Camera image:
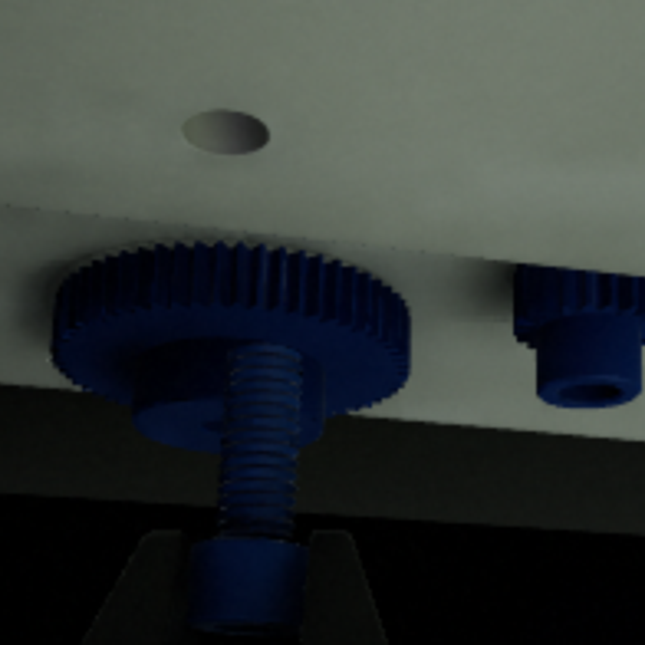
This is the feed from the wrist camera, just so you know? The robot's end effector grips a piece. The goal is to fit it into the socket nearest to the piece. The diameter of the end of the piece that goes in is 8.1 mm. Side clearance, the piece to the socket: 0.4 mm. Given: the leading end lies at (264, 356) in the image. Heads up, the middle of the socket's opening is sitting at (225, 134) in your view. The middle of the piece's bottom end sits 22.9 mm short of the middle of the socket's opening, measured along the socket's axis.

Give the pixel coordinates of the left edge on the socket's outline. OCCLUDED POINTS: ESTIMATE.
(182, 132)

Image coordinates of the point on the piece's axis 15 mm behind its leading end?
(256, 497)

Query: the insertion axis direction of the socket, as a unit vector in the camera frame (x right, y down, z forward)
[0.04, -0.97, 0.24]

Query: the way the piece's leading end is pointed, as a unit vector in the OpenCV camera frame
[0.05, -0.97, 0.23]

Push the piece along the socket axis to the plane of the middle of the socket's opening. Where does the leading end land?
(273, 157)

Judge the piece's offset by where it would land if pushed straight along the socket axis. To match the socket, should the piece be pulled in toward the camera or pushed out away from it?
Pulled in

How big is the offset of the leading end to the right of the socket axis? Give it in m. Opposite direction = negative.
0.0053

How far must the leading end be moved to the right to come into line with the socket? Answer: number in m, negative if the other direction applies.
-0.0053
